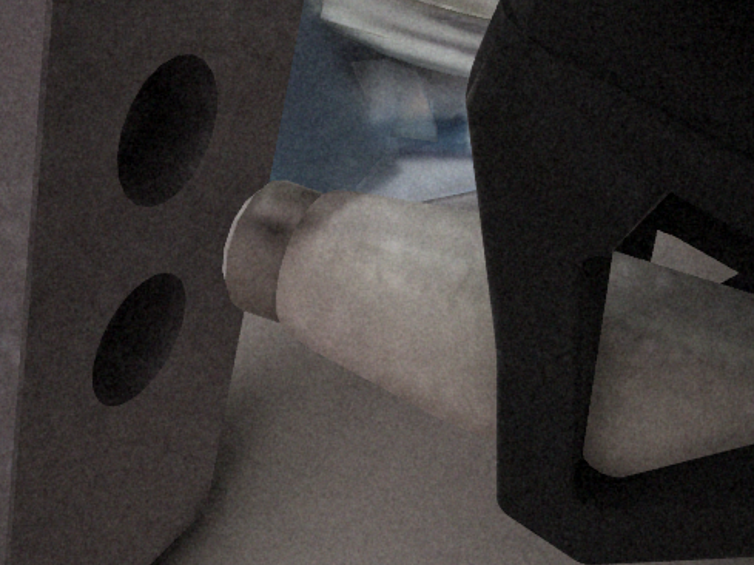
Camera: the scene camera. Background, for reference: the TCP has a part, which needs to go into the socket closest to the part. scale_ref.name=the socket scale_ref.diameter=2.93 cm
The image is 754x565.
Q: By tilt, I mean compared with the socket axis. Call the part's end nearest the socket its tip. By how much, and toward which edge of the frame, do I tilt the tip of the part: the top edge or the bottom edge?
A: 4° toward the top edge
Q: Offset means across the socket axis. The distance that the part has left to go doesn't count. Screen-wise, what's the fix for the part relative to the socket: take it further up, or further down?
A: Take it further up on the screen.
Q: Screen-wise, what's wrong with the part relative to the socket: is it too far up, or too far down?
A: It's too far down on the screen.
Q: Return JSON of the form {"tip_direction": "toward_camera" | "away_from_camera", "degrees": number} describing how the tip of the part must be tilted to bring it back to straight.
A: {"tip_direction": "toward_camera", "degrees": 4}
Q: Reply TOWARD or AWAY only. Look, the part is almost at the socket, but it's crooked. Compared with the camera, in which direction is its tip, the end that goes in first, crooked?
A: AWAY
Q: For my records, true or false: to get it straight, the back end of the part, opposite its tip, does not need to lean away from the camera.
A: False
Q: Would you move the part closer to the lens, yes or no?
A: No
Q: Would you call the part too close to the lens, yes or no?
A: Yes
